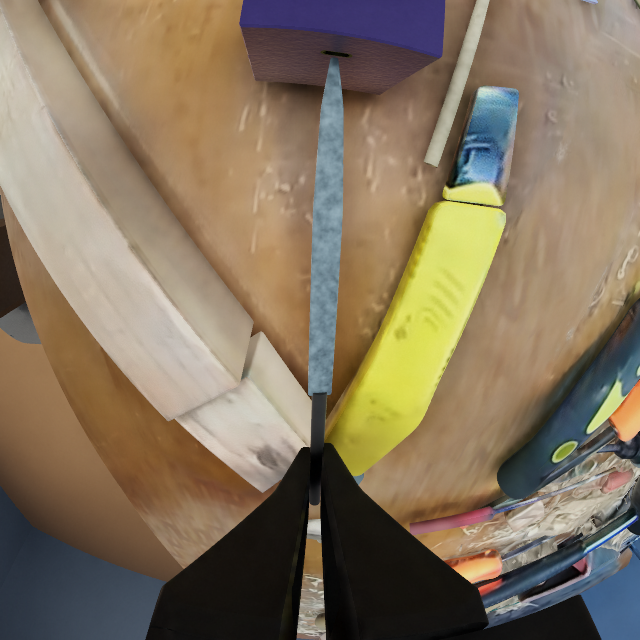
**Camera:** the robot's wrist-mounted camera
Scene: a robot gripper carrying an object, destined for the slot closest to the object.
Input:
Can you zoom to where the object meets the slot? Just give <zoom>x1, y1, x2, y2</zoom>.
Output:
<zoom>190, 0, 370, 180</zoom>
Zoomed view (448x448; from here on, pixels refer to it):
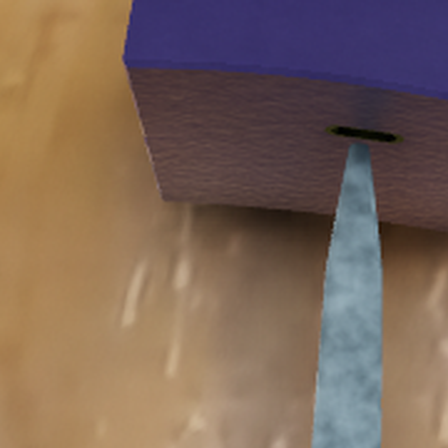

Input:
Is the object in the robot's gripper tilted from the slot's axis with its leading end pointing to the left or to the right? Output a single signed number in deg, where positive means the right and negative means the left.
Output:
-3.6

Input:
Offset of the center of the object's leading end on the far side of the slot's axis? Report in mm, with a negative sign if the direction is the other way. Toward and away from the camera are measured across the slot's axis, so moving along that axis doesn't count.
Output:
0.4

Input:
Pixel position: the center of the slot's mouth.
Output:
(364, 134)

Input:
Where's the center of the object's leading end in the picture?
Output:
(359, 145)

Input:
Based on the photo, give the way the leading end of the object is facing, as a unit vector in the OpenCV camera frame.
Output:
[0.04, -0.90, -0.43]

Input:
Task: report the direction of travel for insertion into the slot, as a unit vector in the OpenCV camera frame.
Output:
[0.10, -0.90, -0.43]

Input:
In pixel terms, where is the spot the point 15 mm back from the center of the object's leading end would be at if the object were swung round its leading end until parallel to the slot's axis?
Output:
(342, 300)
